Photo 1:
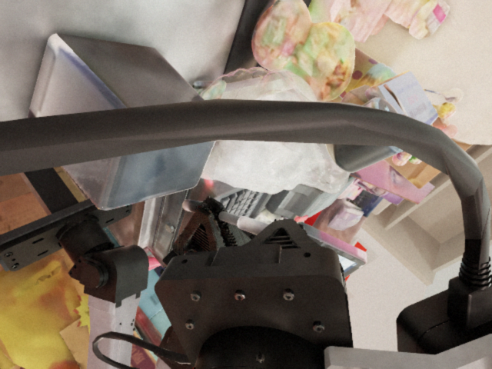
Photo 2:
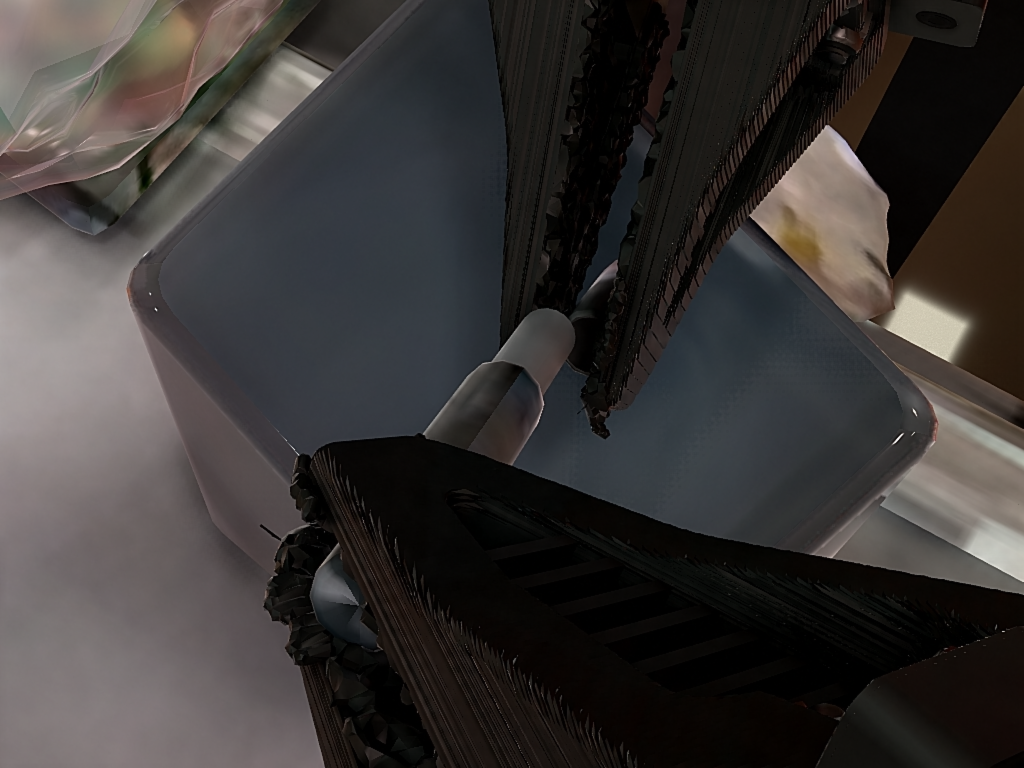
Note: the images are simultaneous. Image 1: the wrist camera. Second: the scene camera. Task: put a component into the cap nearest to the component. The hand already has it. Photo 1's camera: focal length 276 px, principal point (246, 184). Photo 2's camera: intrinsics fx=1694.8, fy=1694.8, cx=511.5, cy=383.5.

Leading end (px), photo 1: (222, 215)
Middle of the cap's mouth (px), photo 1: (203, 208)
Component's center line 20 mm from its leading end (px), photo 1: (237, 221)
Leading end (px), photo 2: (547, 335)
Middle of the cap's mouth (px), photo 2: (591, 345)
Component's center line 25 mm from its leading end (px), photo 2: (502, 400)
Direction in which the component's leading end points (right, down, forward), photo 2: [0.24, -0.35, 0.91]
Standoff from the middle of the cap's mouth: 17.7 mm
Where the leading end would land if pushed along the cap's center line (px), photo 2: (581, 293)
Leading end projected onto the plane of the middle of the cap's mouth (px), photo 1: (209, 212)
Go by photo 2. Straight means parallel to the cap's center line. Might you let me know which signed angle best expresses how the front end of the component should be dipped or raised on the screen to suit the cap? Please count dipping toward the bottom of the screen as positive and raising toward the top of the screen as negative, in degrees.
-2°
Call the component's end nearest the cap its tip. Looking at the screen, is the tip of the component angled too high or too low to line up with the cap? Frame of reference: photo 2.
Too low
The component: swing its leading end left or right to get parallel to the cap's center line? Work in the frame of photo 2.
Right
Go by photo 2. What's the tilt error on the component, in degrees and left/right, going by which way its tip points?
4° left
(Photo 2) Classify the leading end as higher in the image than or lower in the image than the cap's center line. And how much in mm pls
8.1 mm higher
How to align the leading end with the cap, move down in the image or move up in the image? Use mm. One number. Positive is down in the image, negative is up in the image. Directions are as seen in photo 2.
8.1
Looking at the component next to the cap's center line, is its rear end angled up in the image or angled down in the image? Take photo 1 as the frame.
Down
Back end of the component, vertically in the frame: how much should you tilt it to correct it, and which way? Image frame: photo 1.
4°, up
